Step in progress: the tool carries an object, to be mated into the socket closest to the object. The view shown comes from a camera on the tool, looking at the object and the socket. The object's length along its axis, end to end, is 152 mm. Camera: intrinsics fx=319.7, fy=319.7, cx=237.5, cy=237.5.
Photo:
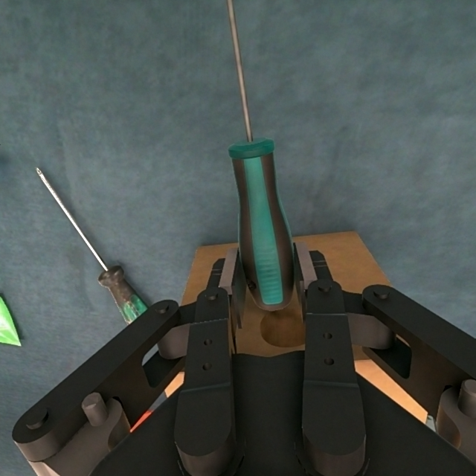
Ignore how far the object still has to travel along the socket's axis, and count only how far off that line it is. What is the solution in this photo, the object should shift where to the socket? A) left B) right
B
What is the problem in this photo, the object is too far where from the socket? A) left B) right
A
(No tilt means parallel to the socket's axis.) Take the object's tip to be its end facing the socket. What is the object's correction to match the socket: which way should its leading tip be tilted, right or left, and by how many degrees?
Left, 2 degrees
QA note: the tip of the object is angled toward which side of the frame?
Right
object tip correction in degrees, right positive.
-2
